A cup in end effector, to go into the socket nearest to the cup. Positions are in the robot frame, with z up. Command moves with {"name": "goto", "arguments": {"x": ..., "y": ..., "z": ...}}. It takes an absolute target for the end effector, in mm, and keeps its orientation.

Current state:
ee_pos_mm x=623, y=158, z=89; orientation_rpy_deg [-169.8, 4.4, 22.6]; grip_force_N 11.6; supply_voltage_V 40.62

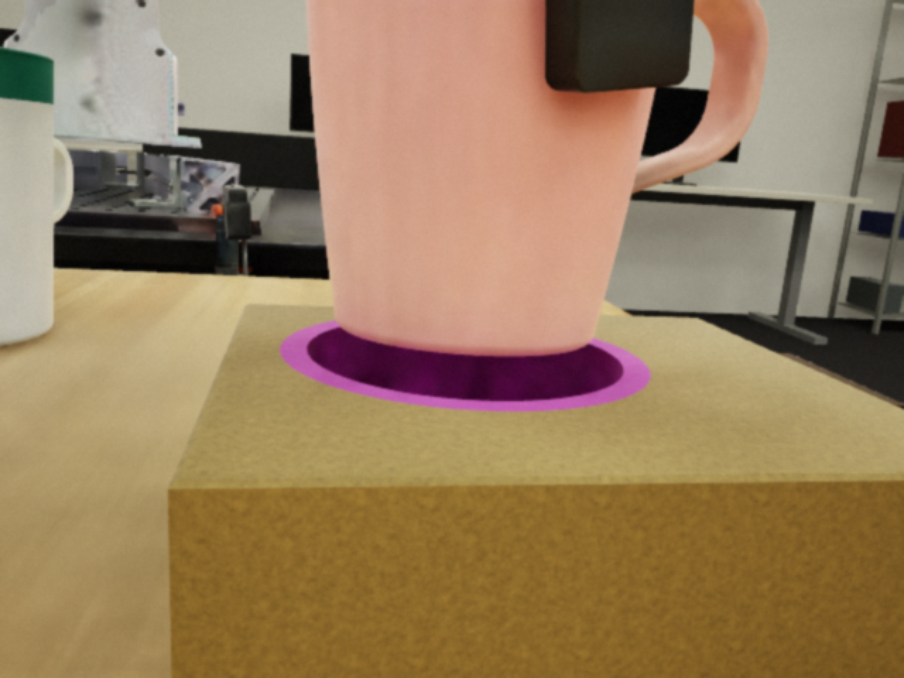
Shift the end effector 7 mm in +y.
{"name": "goto", "arguments": {"x": 623, "y": 165, "z": 89}}
